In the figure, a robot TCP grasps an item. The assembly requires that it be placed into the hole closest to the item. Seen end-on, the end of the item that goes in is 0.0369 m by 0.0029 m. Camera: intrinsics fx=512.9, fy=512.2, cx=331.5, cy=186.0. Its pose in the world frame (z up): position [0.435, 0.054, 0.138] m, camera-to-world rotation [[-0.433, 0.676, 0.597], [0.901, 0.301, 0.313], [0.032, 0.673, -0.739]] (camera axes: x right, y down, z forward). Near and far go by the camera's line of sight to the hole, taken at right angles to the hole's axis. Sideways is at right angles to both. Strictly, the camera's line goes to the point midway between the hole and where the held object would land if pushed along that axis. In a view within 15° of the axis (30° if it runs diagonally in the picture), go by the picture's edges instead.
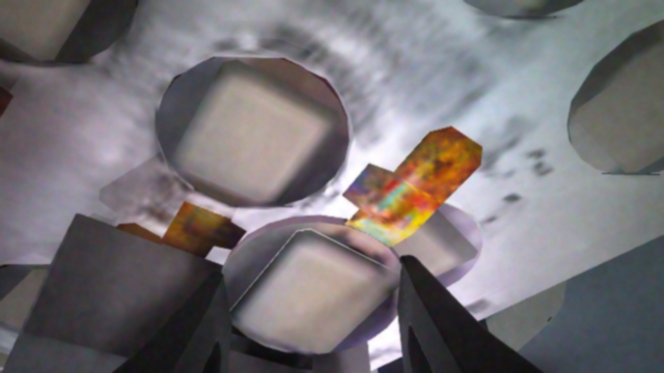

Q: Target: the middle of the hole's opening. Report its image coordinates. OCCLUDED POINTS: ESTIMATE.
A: (247, 346)

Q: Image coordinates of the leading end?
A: (267, 343)

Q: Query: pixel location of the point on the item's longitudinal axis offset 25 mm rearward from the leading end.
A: (323, 282)

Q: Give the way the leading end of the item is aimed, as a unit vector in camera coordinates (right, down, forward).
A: [-0.55, 0.68, 0.48]

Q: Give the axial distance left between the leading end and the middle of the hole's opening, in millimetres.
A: 6

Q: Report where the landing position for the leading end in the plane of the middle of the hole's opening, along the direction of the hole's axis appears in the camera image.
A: (255, 353)

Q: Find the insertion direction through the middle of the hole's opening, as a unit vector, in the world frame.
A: [0.99, -0.16, 0.00]

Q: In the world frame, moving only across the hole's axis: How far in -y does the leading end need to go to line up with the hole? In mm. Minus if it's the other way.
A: 2

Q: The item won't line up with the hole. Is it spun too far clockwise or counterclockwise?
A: It's spun 4.6° too far clockwise.

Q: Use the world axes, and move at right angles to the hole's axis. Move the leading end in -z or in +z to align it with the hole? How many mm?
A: 1 mm -z

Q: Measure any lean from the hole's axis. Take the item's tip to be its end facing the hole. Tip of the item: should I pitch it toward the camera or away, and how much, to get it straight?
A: Away, 3.1°

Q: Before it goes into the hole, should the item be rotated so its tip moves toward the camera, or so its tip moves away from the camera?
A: It should be rotated so its tip moves away from the camera.

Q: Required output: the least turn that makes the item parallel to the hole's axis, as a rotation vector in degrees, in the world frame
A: [1, 5, -1]

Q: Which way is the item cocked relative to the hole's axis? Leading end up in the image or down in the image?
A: down

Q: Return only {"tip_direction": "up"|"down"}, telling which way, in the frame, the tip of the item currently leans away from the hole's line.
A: {"tip_direction": "down"}
